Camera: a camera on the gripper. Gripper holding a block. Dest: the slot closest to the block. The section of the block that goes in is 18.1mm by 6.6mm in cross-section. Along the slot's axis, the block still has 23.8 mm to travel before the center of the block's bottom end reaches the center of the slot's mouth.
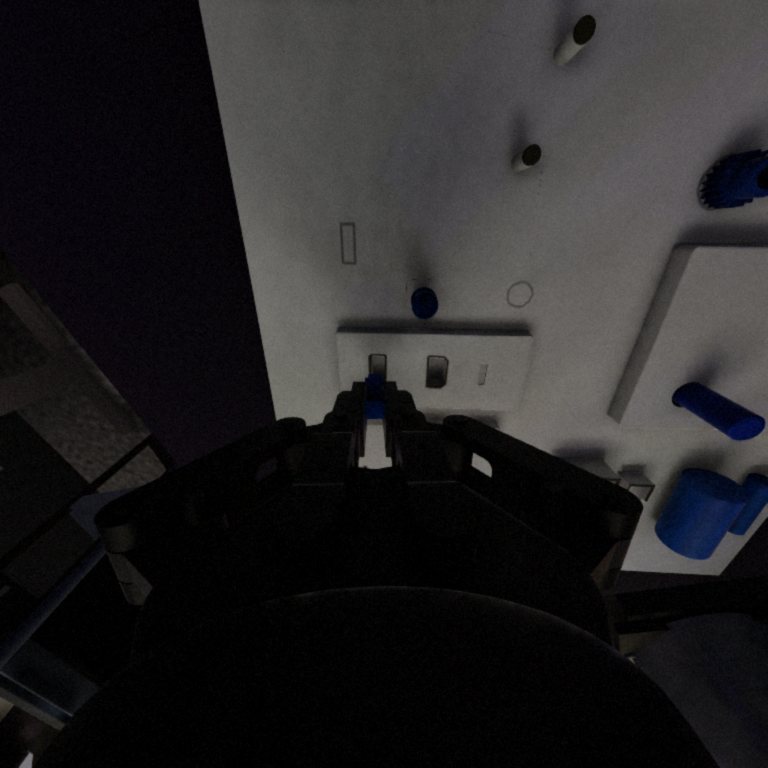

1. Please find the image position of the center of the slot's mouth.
(377, 370)
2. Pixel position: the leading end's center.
(375, 388)
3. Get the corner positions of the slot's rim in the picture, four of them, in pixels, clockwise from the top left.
(370, 355), (384, 355), (384, 385), (371, 384)
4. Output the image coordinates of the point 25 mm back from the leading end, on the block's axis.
(375, 409)
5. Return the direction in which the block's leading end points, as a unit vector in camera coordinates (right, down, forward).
[-0.04, -0.39, 0.92]
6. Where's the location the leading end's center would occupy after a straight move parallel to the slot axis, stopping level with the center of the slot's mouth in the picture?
(378, 370)
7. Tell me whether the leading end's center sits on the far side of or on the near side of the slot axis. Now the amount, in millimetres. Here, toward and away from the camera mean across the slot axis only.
0 mm
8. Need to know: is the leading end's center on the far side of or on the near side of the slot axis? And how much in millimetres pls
0 mm
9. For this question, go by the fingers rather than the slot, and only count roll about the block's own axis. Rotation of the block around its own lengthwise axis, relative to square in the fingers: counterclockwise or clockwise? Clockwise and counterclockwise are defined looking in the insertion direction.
Counterclockwise
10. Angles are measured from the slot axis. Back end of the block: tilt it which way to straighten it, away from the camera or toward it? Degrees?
Away from the camera, 5°
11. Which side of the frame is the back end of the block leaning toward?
Right
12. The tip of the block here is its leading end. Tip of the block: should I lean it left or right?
Right.
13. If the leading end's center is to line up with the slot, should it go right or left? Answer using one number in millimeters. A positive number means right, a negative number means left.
0
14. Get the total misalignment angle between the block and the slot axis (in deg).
7°
